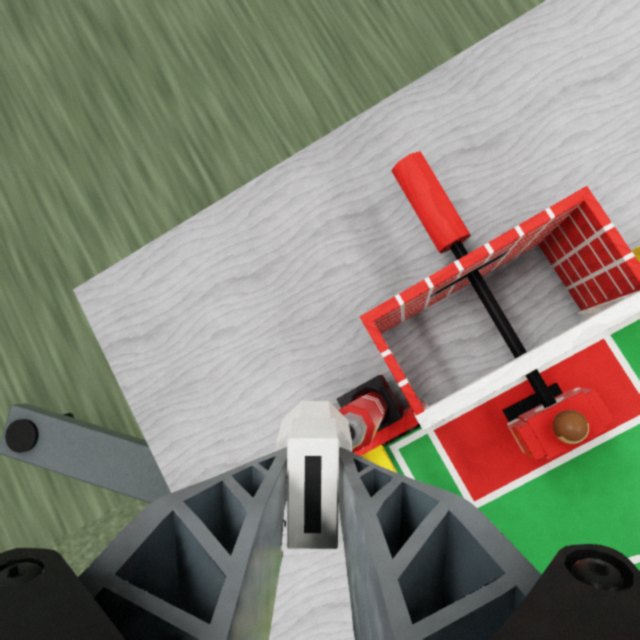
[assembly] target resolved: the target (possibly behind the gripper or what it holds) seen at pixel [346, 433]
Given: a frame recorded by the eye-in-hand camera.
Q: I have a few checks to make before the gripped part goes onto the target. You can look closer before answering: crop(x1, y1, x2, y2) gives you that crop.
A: crop(210, 330, 370, 490)
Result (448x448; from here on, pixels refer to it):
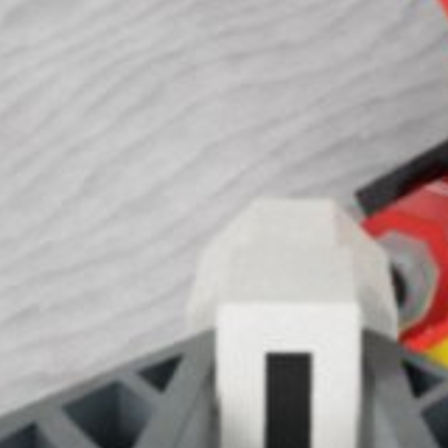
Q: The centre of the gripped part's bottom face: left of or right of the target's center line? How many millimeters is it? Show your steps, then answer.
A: Leading end at x=294, y=288, target at x=382, y=289
Gap along the axis ≈ 1.8 mm
Pushed straight on, it lands at x=297, y=286
Its miss has a component of 85.1 px left
Scale that way ≈ 11.28 px/mm
Offset = 85.1 / 11.28 = 7.5 mm
Answer: 7.5 mm left
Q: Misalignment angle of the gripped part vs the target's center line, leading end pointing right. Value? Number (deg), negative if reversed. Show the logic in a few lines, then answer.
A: Leading end at x=294, y=288
30 mm back along its center line: x=289, y=414
If it were straight, that would be at x=223, y=336
The difference has a component of 64.6 px right
At about 14.48 px/mm, that's 64.6 / 14.48 = 4.5 mm
Its rear end leans asin(4.5 / 30) = 9° that way, so its leading end points left
Answer: -9
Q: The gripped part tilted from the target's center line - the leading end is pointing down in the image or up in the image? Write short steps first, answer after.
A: Leading end at x=294, y=288
30 mm back along its center line: x=289, y=414
If it were straight, that would be at x=223, y=336
The difference has a component of 78.1 px down in the image
At about 15.02 px/mm, that's 78.1 / 15.02 = 5.2 mm
Its rear end leans asin(5.2 / 30) = 10° that way, so its leading end points up in the image
Answer: up
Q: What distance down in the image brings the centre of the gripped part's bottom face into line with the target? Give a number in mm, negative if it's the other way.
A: +0.2
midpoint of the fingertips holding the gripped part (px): x=291, y=355
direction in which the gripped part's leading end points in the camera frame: [0.00, -0.08, 1.00]
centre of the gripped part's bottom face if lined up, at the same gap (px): x=380, y=292
